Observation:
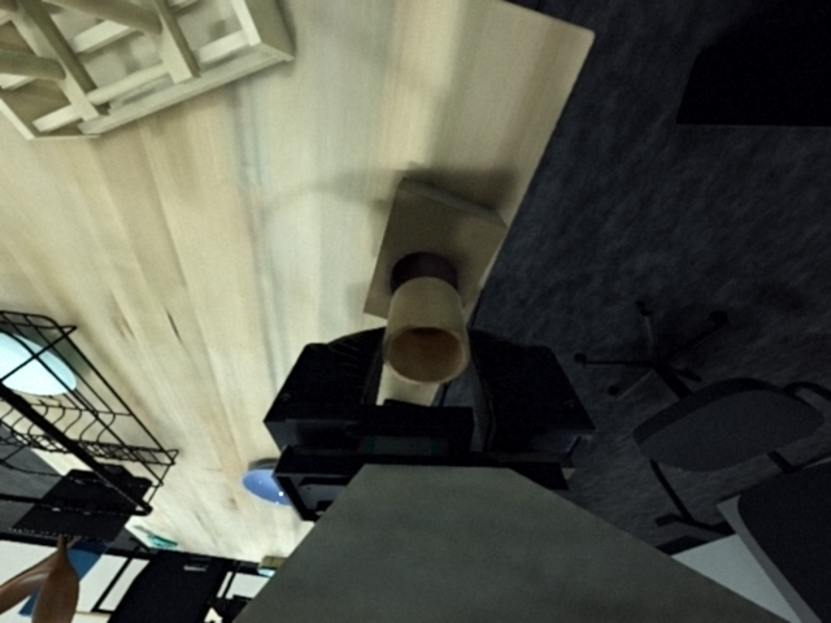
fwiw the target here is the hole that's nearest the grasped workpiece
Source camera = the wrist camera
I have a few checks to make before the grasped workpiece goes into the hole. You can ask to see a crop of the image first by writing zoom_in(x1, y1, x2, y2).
zoom_in(350, 240, 500, 390)
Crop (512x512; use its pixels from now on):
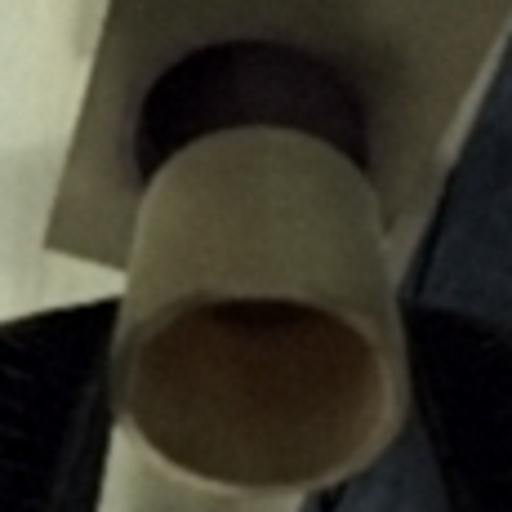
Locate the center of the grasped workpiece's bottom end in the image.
(258, 231)
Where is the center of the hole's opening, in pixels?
(250, 151)
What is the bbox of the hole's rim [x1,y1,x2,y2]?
[133, 40, 370, 247]
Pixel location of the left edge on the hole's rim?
(132, 143)
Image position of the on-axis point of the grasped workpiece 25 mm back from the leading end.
(258, 296)
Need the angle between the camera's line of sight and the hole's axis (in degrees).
29°
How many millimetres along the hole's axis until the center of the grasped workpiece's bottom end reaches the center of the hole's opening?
17.0 mm
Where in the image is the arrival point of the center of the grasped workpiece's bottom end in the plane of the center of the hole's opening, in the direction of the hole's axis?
(260, 194)
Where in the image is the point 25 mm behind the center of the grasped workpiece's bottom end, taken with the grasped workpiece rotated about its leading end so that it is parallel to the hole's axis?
(255, 296)
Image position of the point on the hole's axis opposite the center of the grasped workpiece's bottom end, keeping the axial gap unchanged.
(247, 187)
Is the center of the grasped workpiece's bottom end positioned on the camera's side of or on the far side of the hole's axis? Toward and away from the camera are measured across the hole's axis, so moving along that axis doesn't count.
far side
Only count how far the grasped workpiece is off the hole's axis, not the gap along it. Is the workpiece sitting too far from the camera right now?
Yes
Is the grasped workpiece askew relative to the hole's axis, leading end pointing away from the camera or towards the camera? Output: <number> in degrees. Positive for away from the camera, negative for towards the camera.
0
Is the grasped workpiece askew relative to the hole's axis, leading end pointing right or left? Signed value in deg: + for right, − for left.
-2
